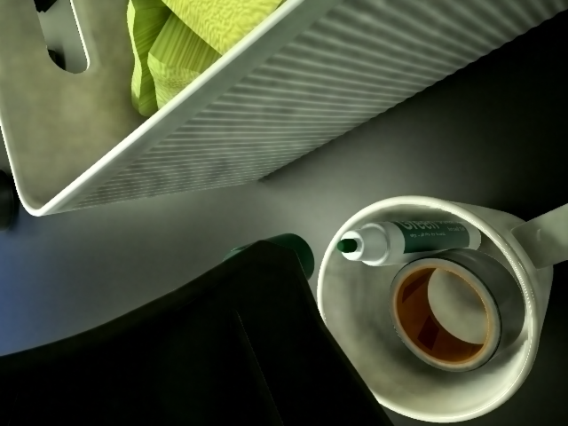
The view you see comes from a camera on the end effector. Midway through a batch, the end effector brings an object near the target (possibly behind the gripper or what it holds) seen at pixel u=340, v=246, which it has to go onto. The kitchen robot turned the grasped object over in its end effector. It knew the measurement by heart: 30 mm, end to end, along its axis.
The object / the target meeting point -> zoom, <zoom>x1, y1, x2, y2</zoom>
<zoom>260, 200, 380, 320</zoom>
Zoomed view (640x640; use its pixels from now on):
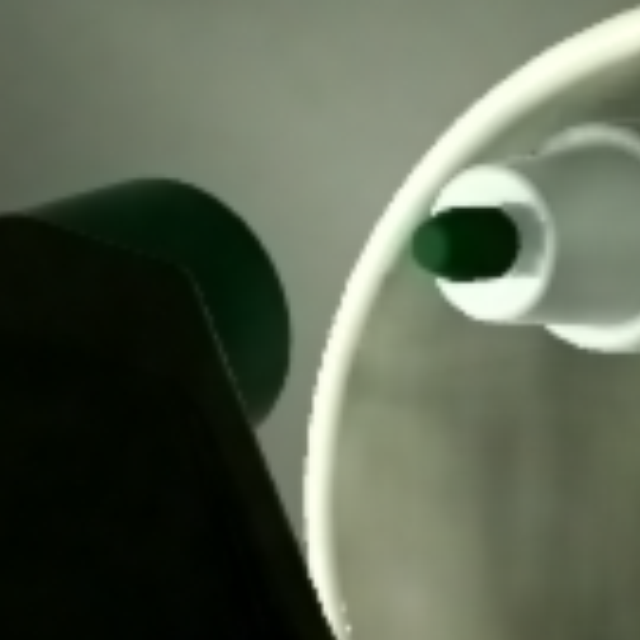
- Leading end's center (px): [175, 313]
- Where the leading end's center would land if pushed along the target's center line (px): [402, 260]
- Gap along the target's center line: 25.2 mm
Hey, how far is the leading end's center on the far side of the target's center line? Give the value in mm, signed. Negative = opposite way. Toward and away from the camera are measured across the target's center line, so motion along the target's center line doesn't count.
2.4
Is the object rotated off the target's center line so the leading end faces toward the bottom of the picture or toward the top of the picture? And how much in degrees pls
7° up
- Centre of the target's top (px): [429, 248]
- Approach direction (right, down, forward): [0.62, -0.07, 0.78]
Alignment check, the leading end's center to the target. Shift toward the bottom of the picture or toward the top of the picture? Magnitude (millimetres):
0.3 mm up
